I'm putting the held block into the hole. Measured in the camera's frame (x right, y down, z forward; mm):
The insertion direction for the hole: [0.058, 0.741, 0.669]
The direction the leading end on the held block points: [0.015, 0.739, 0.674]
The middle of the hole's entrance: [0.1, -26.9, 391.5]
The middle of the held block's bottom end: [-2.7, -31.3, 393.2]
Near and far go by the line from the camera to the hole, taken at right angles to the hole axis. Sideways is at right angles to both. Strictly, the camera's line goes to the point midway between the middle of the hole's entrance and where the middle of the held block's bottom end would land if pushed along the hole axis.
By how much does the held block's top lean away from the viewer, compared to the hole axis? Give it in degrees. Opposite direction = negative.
0

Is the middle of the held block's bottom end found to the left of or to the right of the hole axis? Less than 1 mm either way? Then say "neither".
Left

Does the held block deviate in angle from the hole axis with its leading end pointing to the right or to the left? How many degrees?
2° left

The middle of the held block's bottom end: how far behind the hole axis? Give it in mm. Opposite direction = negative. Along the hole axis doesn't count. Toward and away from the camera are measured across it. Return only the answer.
4.4
